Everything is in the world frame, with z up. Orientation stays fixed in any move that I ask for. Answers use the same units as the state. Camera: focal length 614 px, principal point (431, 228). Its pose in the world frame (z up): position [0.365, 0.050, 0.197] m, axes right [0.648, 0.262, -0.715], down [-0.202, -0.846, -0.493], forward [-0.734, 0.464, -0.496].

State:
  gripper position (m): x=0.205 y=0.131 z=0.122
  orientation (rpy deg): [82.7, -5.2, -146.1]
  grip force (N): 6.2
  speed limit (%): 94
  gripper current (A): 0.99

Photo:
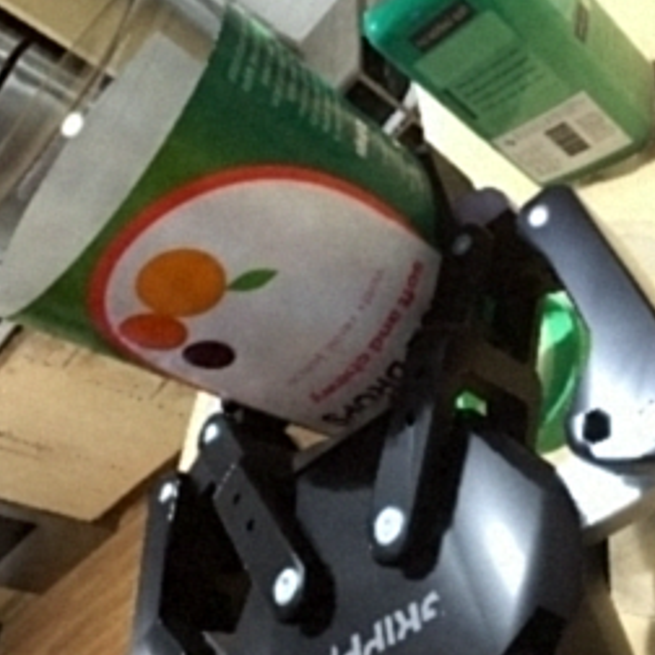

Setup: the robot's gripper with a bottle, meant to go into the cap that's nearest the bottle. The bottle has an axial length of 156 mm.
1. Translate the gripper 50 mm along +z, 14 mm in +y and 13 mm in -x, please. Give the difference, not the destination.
x=-0.013 y=0.014 z=0.050
